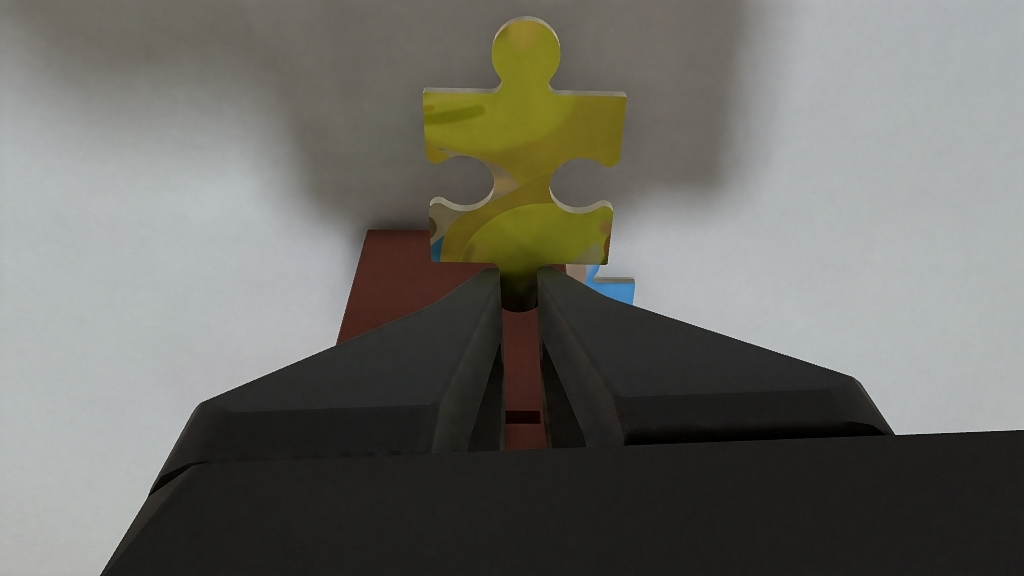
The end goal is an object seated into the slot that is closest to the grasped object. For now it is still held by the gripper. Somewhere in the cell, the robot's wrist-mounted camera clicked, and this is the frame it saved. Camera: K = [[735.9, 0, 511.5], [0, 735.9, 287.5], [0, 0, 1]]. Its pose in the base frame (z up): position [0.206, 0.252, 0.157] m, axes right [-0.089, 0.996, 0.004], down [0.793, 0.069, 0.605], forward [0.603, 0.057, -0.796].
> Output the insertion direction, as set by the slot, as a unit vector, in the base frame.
[1.00, 0.07, 0.00]

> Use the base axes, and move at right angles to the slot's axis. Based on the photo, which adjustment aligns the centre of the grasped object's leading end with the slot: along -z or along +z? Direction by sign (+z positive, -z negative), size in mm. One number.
7.2

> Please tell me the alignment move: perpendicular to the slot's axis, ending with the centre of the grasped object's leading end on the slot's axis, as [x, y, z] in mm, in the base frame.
[0.8, -10.8, 7.2]

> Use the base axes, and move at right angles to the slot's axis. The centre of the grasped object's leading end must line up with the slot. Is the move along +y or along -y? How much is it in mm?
10.8 mm -y

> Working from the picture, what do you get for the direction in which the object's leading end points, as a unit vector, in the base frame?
[1.00, 0.07, 0.02]

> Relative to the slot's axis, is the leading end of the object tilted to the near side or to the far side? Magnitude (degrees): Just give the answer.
1° to the near side

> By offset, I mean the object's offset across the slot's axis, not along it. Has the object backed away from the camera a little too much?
Yes

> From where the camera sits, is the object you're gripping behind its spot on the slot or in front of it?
Behind

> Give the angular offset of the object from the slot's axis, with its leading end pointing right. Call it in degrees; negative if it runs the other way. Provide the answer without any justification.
0

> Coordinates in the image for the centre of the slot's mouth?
(457, 416)

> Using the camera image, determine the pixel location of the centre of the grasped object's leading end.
(517, 309)

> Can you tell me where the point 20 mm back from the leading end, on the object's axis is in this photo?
(521, 210)

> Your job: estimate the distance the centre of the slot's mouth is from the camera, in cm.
13.8 cm

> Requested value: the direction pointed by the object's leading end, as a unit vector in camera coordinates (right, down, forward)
[-0.02, 0.81, 0.59]

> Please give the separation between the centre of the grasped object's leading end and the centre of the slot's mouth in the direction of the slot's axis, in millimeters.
19.7

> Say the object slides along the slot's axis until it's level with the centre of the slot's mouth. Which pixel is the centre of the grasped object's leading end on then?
(516, 389)

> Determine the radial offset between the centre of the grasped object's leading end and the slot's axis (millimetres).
13.0
